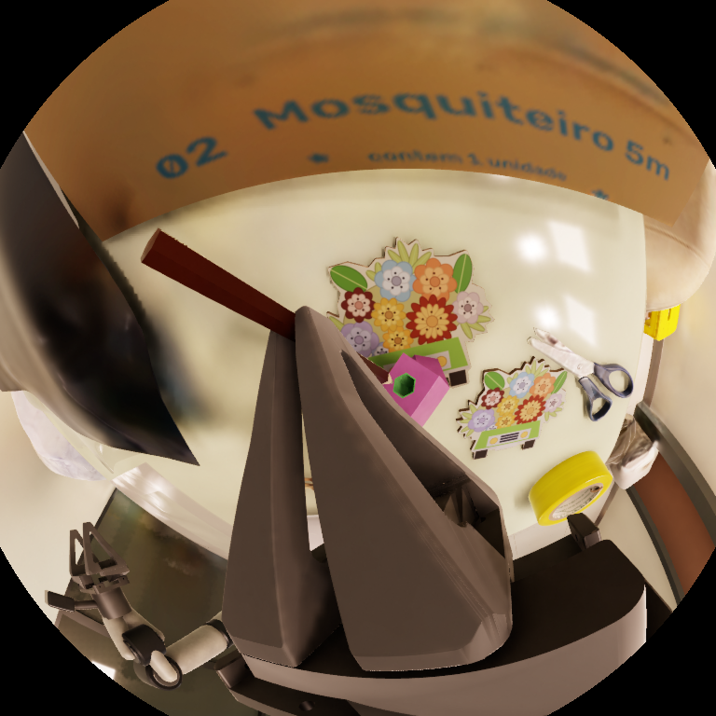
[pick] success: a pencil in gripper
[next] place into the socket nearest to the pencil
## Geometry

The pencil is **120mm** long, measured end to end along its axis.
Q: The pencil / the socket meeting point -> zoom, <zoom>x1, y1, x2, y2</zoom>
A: <zoom>340, 340, 440, 440</zoom>
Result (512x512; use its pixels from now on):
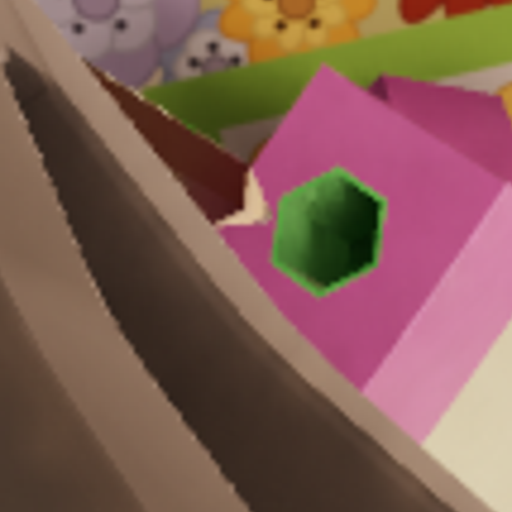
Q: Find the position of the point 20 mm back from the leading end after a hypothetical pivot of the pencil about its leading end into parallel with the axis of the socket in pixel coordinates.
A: [185, 166]
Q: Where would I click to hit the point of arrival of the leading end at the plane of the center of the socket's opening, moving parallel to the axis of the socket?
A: [286, 227]
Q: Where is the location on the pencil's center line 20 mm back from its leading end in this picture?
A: [187, 171]
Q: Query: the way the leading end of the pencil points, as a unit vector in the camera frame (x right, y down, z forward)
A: [0.46, 0.27, 0.85]
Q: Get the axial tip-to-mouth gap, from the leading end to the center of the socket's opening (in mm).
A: 4.7 mm
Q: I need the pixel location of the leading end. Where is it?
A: [269, 217]
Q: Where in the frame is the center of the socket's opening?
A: [328, 231]
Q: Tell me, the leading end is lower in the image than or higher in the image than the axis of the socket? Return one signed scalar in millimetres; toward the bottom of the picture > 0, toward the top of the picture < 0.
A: -1.0
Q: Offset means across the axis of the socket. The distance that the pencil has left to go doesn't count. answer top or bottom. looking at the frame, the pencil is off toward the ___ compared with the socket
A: top
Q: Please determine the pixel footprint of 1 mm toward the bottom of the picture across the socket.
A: 9.8
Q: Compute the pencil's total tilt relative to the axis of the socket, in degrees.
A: 1.6 degrees
